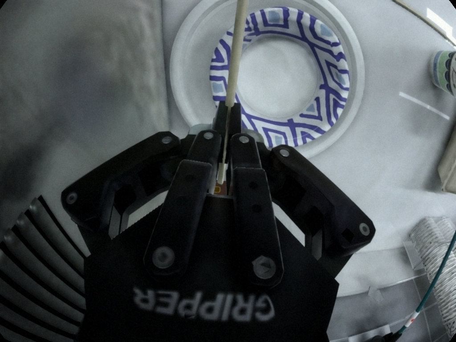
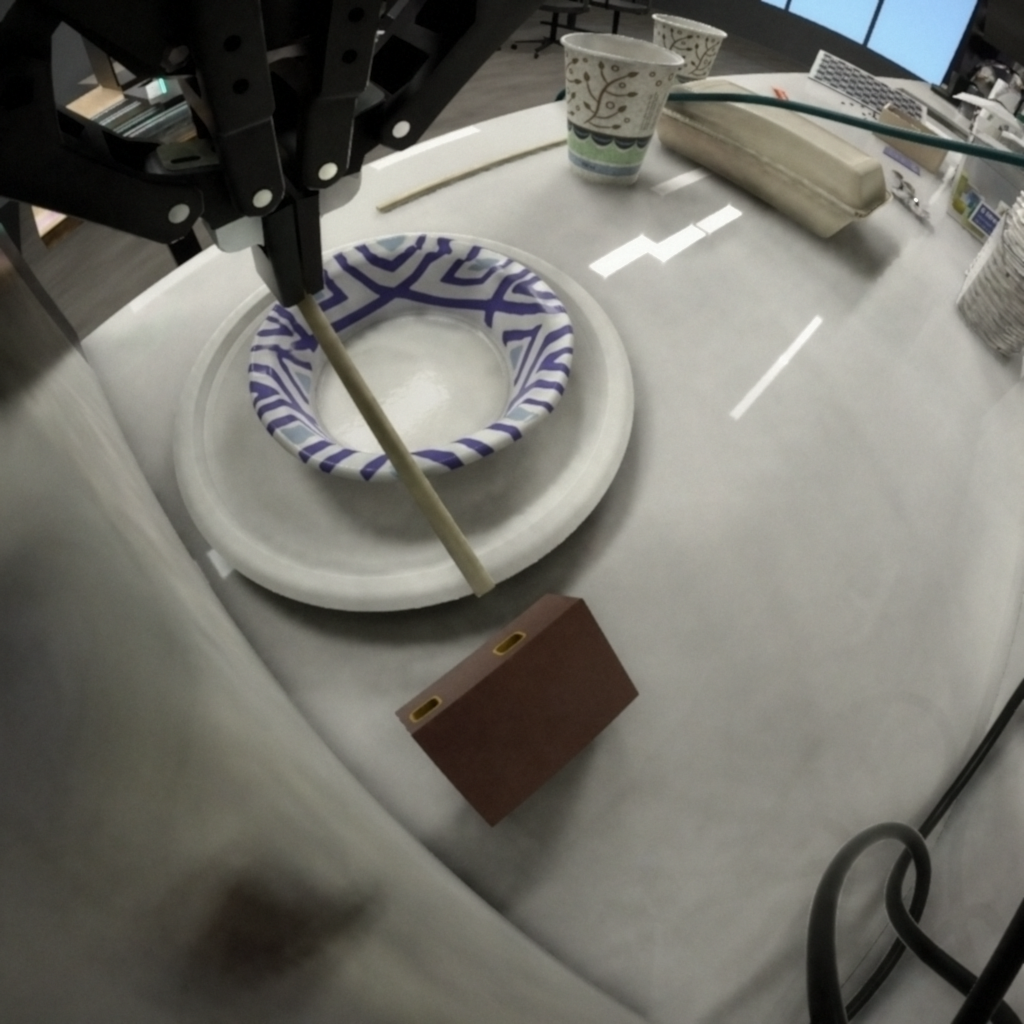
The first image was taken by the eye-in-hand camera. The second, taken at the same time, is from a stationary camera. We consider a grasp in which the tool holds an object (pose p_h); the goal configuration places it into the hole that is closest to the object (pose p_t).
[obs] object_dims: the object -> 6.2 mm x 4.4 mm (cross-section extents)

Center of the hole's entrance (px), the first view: (216, 189)
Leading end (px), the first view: (220, 182)
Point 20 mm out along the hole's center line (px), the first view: (216, 183)
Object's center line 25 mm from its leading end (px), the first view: (221, 172)
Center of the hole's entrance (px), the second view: (509, 643)
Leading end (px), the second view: (486, 590)
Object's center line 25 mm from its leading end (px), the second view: (438, 517)
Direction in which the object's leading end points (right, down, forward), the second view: [0.52, 0.84, 0.16]
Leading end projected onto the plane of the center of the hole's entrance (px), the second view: (514, 633)
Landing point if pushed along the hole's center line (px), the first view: (219, 187)
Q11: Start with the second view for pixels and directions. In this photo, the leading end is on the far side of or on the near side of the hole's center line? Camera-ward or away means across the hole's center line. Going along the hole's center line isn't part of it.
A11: Far side
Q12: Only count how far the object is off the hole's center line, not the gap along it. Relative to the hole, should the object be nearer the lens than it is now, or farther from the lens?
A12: Nearer
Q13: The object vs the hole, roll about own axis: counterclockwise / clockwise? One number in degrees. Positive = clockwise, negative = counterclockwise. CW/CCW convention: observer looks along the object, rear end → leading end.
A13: +23
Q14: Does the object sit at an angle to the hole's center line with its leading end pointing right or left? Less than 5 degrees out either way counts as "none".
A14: none
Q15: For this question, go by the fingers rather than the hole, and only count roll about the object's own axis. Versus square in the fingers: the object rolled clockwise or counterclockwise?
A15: Clockwise
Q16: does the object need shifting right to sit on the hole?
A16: no
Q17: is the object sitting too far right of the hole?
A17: yes
